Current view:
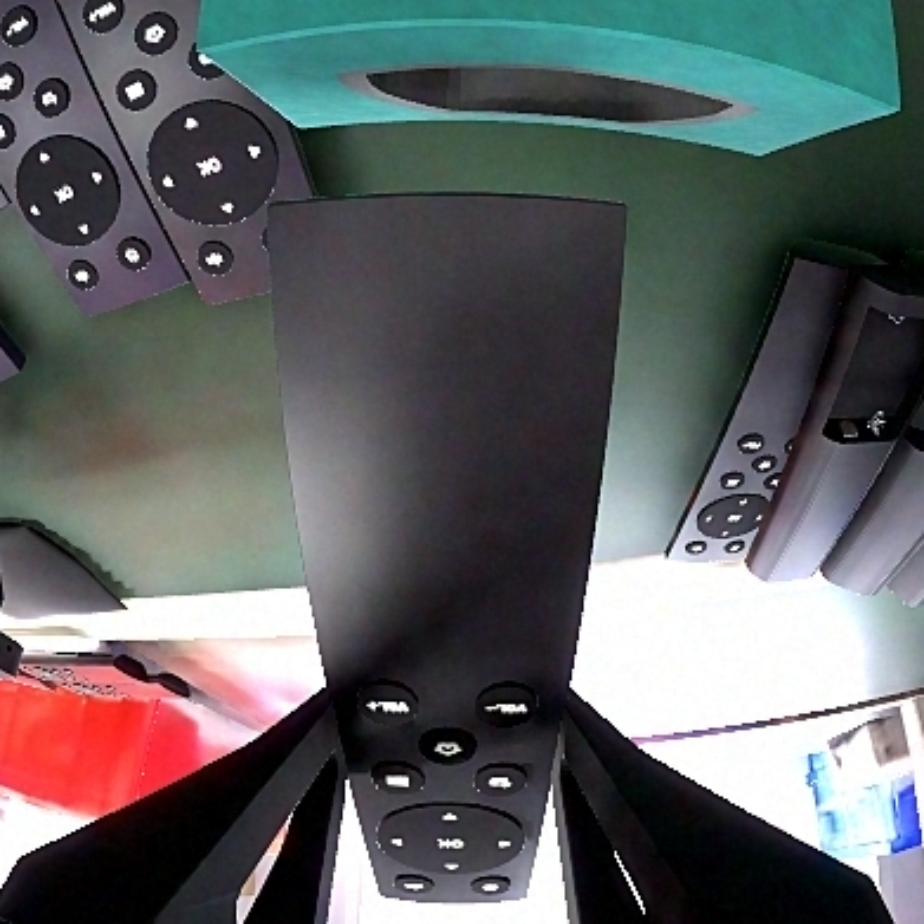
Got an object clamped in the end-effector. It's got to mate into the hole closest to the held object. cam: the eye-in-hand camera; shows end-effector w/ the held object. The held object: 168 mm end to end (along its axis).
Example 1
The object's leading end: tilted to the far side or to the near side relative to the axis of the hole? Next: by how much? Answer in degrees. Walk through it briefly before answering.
If it were straight, the object would be seen about 81° from end-on
It's seen about 87° from end-on
Its rear end leans 87 - 81 = 6° to the far side, so its leading end points to the near side
Answer: near side, 6°
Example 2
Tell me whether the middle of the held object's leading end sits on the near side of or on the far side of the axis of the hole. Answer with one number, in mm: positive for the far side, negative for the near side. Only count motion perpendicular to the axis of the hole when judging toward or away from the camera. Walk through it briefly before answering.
Leading end at (447, 195), hole at (548, 94)
Gap along the axis ≈ 16.0 mm
Pushed straight in, it lands at (450, 80)
Its miss has a component of 11.8 px to the near side
Scale that way ≈ 2.36 px/mm
Offset = 11.8 / 2.36 = 5.0 mm
Answer: -5.0
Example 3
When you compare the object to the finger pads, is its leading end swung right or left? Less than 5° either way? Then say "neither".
neither
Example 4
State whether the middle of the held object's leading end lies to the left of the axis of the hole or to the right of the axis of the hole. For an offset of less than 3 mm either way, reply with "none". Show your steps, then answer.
Leading end at (447, 195), hole at (548, 94)
Gap along the axis ≈ 16.0 mm
Pushed straight in, it lands at (450, 80)
Its miss has a component of 98.9 px left
Scale that way ≈ 7.77 px/mm
Offset = 98.9 / 7.77 = 12.7 mm
Answer: left
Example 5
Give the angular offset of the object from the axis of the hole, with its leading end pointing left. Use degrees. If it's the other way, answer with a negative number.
0
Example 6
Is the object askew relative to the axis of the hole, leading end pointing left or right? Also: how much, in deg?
0°
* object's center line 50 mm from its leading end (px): (447, 540)
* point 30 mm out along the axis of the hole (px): (543, 303)
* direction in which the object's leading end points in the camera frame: [0.02, -0.87, -0.50]
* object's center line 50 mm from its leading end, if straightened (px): (445, 555)
